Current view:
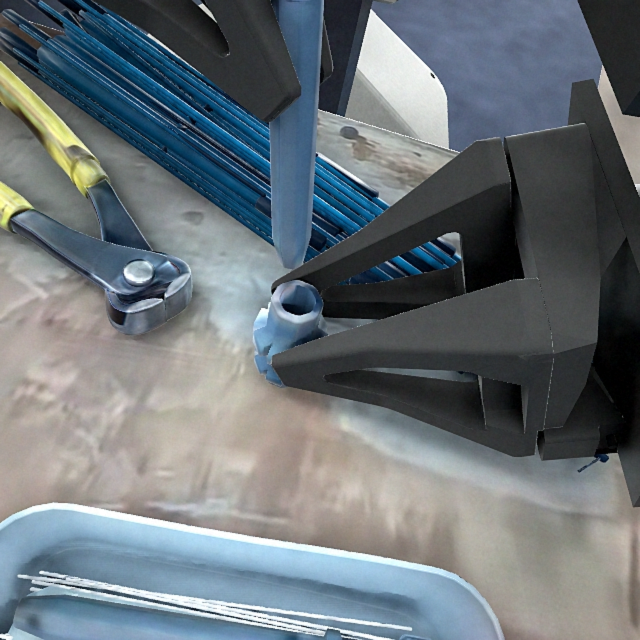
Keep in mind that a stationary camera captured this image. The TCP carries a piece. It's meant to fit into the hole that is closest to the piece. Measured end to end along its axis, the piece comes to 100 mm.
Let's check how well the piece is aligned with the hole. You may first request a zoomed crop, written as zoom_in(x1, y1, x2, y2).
zoom_in(140, 100, 400, 360)
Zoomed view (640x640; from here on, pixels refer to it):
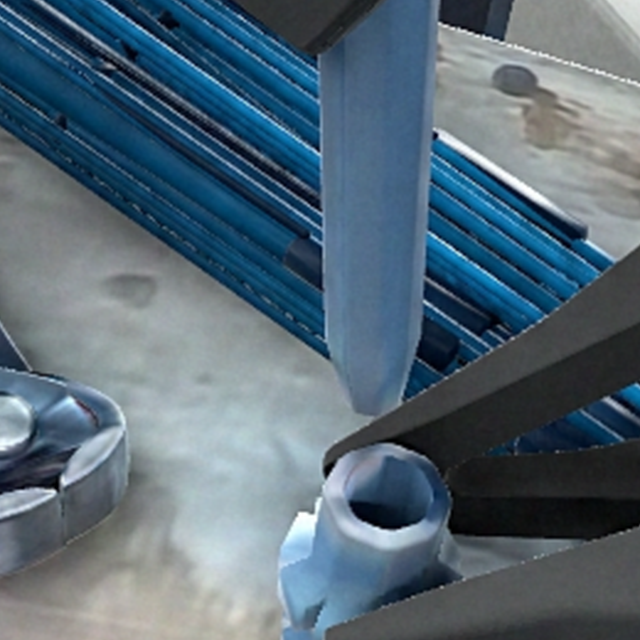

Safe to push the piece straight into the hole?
Not yet. Tilt the piece's top 7° right and 5° towards the camera, pivoting on its bottom. Shift the piece 4.2 mm right and 4.3 mm towards the camera. Then push it straight in.
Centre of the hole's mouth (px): (388, 492)
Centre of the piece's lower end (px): (372, 394)
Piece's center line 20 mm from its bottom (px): (375, 256)
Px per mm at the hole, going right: 8.6
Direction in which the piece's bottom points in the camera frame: [-0.05, 0.63, 0.77]

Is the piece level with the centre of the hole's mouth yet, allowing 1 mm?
No
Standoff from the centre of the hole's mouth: 11.7 mm
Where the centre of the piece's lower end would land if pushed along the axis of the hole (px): (360, 456)
